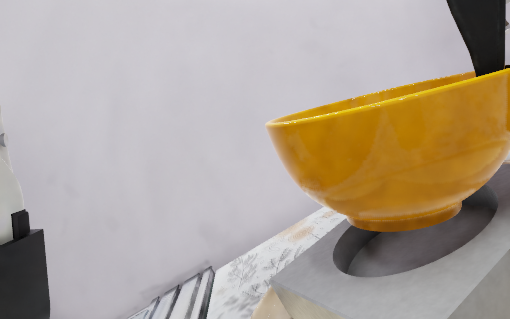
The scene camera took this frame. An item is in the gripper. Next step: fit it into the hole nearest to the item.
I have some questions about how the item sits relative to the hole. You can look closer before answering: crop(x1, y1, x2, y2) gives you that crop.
crop(220, 29, 510, 319)
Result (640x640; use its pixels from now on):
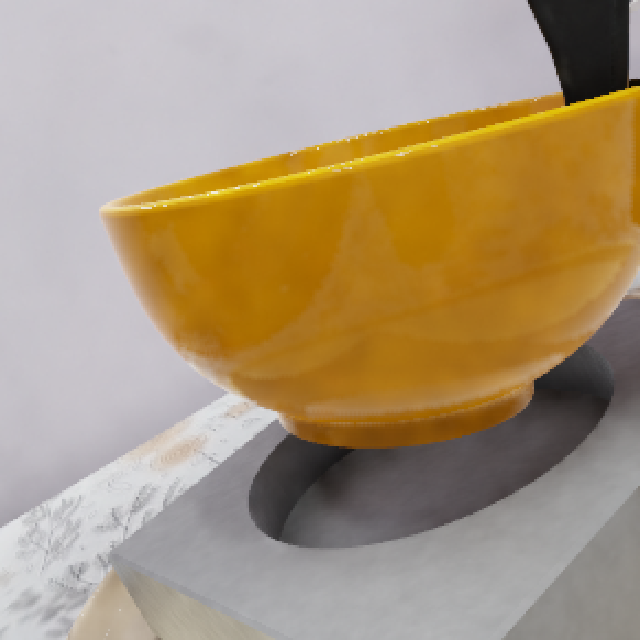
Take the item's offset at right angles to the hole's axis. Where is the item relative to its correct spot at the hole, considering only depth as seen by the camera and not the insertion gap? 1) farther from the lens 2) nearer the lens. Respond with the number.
2
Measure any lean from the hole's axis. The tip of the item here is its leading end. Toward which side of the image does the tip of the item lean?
Left
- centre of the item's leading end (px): (398, 400)
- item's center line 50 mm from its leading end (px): (356, 183)
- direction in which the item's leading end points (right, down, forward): [0.24, 0.96, 0.14]
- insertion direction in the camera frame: [0.51, 0.86, 0.08]
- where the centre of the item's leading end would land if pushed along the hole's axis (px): (419, 438)
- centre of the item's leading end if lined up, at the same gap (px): (390, 395)
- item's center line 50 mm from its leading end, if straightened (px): (291, 208)
